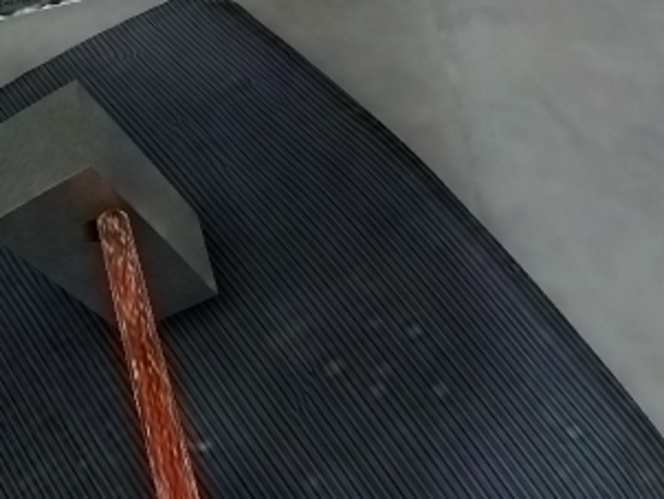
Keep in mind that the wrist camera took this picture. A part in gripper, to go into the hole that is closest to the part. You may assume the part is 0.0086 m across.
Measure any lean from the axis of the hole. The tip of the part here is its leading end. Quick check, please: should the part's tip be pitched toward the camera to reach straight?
Yes

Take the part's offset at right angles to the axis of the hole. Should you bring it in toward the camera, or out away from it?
Out away from it

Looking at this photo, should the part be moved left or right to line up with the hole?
It should be moved left.
